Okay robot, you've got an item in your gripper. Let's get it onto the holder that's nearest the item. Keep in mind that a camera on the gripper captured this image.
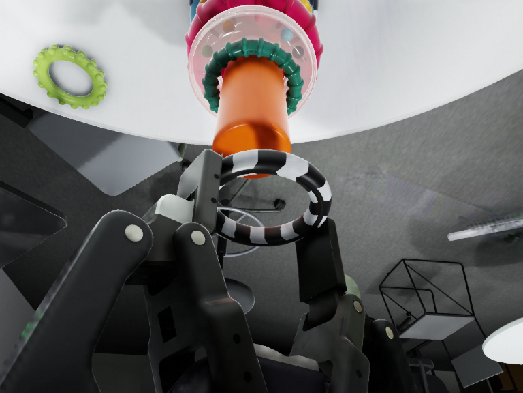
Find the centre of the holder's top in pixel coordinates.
[251, 154]
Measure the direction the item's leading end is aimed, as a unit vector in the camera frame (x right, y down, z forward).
[0.01, -0.76, 0.65]
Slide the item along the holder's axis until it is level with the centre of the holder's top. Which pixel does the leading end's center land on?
[262, 152]
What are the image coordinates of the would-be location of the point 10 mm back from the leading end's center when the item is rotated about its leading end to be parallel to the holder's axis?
[262, 212]
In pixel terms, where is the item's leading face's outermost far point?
[261, 231]
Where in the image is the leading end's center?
[262, 194]
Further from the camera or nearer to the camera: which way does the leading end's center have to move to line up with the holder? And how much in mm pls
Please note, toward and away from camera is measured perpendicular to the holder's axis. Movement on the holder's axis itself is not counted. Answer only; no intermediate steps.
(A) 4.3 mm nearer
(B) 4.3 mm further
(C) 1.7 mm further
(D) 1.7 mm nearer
C
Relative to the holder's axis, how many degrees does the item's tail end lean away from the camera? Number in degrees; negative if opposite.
0
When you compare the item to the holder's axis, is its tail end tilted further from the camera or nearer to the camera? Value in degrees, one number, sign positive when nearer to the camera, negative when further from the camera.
0
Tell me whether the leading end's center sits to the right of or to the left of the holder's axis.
Right
